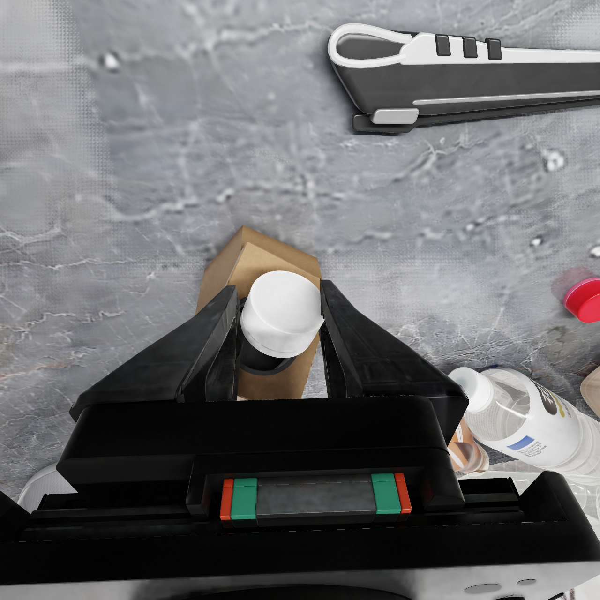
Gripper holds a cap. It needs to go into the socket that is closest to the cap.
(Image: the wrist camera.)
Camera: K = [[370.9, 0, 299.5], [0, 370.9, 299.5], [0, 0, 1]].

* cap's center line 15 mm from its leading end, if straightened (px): (290, 315)
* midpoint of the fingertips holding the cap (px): (283, 294)
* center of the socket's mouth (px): (263, 333)
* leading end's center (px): (277, 324)
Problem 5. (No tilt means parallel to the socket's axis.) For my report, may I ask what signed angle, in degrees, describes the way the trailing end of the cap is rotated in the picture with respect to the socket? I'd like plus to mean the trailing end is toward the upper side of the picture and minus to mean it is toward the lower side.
+20°
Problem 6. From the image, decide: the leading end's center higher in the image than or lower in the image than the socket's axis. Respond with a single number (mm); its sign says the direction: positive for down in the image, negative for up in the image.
0.4
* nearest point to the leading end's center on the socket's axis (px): (277, 324)
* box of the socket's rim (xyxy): [226, 298, 297, 370]
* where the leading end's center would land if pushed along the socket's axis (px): (263, 334)
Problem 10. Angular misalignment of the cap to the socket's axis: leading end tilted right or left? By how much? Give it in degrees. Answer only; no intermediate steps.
right, 2°
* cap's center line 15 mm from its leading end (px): (288, 303)
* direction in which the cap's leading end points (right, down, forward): [-0.32, 0.60, 0.73]
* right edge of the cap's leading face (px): (312, 327)
